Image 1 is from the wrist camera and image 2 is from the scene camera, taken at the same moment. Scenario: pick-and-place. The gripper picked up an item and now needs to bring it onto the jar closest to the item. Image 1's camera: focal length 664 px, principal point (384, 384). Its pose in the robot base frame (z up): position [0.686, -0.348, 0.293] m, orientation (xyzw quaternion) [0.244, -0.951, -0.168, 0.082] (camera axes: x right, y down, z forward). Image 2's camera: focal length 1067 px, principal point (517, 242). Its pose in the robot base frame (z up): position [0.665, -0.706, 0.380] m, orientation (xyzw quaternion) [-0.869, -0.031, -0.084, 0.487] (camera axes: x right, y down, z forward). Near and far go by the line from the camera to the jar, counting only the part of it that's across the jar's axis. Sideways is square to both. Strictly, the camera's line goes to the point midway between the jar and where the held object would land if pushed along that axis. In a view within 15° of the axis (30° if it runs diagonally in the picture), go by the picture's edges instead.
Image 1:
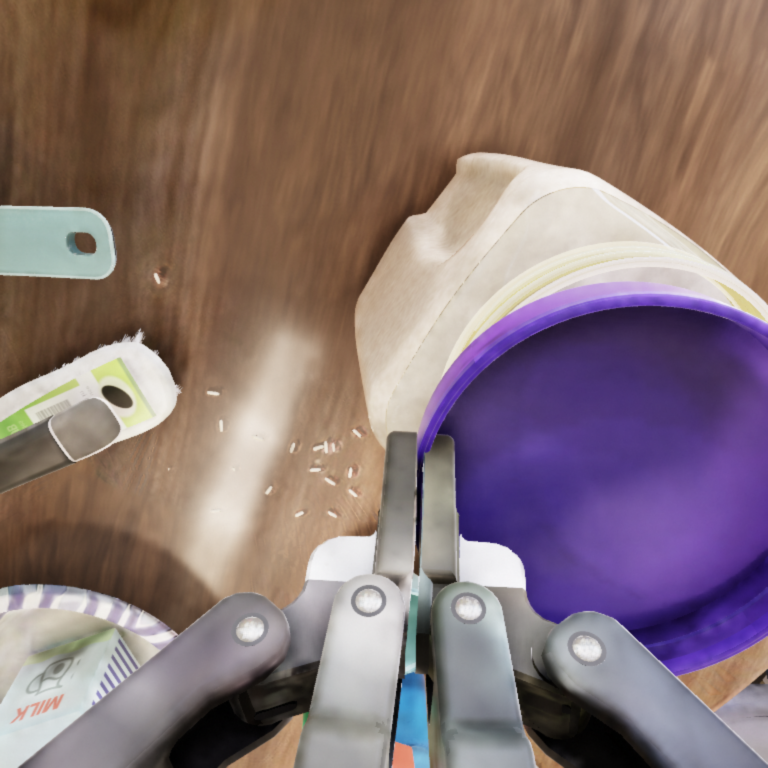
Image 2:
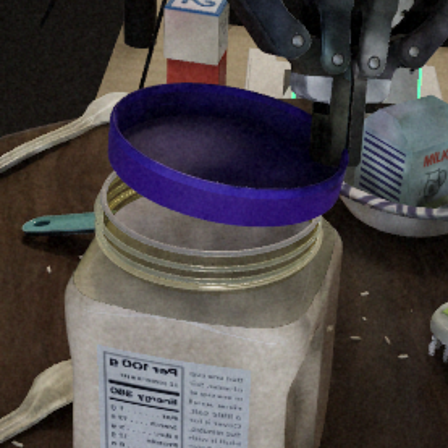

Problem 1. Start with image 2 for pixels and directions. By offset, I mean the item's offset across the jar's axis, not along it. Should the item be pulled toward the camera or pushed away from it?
pulled
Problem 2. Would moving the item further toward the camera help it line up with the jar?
Yes
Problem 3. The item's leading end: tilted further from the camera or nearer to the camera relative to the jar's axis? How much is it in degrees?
Nearer, 1 degree
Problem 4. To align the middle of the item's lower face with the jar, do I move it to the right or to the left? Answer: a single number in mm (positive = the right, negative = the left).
-4
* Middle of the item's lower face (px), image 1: (608, 473)
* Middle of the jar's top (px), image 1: (625, 437)
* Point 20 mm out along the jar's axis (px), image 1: (664, 477)
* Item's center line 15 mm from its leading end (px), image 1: (627, 506)
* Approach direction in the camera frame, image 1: [-0.07, -0.36, 0.93]
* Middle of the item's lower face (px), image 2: (227, 169)
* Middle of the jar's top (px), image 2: (215, 193)
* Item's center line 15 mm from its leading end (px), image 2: (233, 137)
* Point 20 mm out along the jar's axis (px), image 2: (216, 150)
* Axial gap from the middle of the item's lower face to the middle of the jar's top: 7 mm
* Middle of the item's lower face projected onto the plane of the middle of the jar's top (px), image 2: (226, 185)
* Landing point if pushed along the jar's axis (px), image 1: (596, 458)
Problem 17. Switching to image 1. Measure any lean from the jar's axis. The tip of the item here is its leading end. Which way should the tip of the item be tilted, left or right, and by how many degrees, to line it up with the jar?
Left, 4 degrees
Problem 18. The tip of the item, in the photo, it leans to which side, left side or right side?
right
